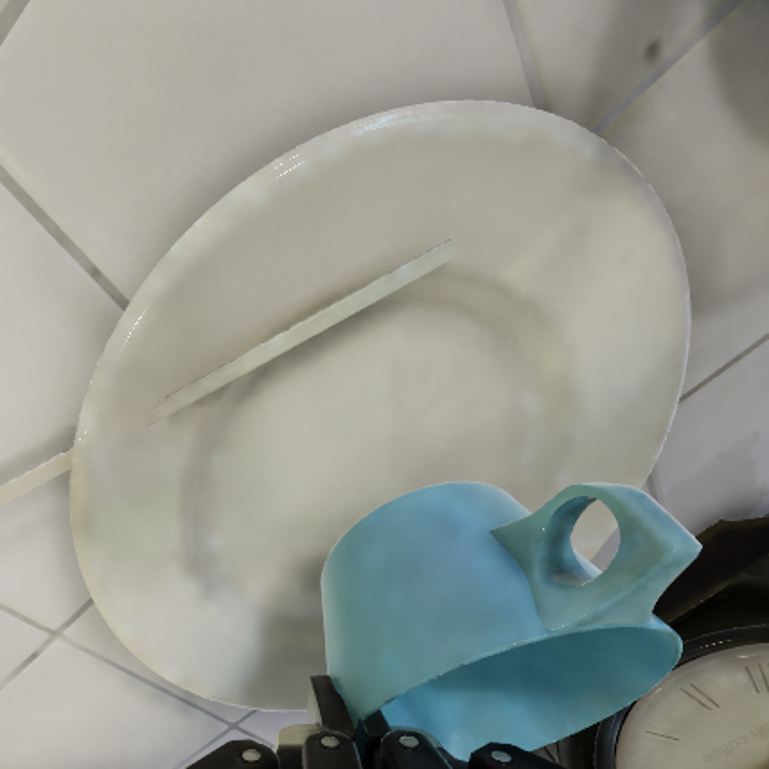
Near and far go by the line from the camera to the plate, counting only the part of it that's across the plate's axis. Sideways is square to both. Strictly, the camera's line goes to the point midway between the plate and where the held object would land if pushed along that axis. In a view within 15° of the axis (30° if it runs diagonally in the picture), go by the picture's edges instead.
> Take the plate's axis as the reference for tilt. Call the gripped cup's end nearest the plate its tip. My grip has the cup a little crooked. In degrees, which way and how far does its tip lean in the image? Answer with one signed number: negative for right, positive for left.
-10°
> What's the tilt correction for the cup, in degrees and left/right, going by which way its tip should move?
10° left
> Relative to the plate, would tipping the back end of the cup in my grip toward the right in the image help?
Yes
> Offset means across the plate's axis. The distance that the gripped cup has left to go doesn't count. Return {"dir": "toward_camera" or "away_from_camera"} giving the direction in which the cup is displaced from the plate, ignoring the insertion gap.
{"dir": "away_from_camera"}
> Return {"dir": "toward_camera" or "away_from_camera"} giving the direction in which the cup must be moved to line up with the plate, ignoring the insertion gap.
{"dir": "toward_camera"}
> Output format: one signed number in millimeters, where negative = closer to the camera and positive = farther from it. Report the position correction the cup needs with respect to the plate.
-14
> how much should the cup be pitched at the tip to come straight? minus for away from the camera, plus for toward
-9°
